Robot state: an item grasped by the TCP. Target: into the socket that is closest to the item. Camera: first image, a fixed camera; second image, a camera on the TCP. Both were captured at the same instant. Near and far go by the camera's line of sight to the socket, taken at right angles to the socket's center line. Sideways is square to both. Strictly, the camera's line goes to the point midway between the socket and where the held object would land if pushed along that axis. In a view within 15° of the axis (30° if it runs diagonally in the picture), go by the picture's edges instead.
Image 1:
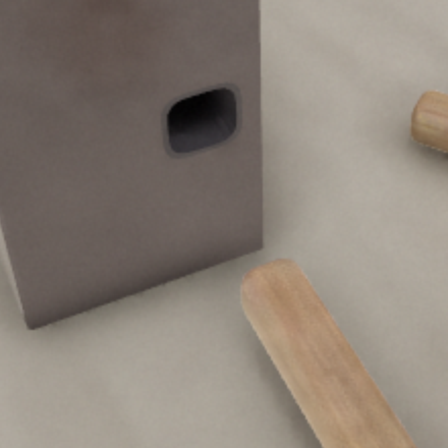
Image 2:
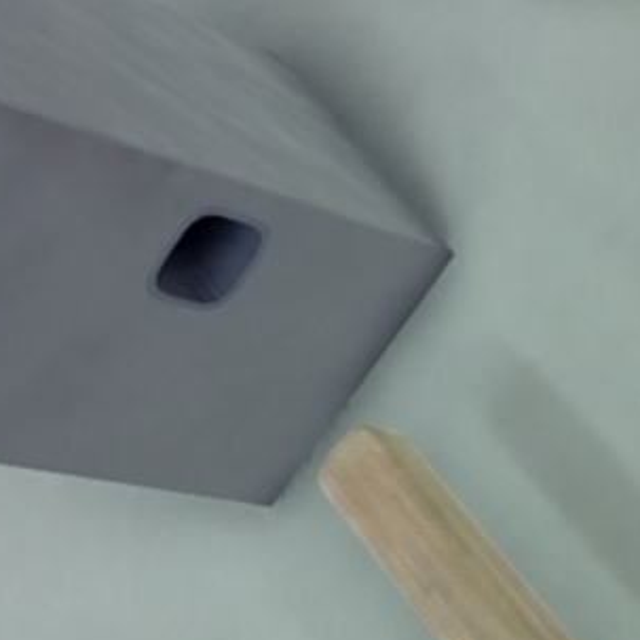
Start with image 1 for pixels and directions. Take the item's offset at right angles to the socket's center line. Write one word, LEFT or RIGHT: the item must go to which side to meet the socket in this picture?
RIGHT
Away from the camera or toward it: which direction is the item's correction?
Toward the camera.
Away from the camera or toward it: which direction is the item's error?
Away from the camera.
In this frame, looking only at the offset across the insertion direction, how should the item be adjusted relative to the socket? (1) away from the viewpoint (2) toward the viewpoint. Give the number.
2
